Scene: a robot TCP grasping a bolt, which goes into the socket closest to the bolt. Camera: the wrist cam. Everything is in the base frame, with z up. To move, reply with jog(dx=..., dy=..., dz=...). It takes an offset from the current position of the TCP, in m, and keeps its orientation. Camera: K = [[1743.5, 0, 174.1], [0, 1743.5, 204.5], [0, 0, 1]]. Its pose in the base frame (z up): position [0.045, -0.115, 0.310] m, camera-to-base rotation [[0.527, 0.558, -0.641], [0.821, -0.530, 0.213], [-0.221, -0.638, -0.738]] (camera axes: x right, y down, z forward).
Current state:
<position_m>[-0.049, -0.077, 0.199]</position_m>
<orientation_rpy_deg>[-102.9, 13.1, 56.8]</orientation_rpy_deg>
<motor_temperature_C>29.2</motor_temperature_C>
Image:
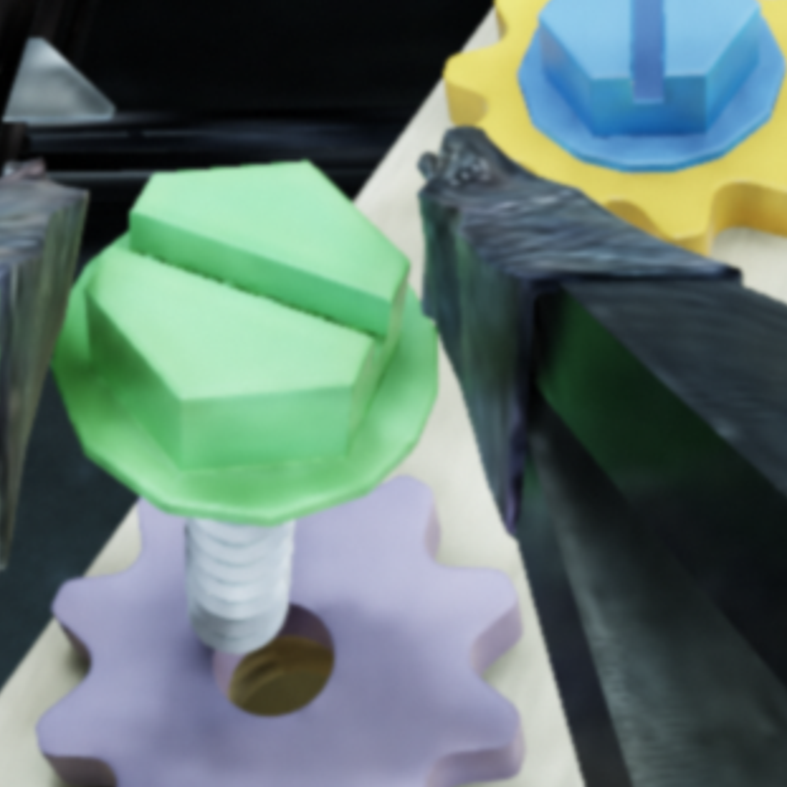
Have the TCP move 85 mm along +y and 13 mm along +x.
jog(dx=0.013, dy=0.085, dz=0.000)
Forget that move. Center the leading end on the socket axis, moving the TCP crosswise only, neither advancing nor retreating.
jog(dx=0.005, dy=0.000, dz=0.000)
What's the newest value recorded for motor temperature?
29.2 C
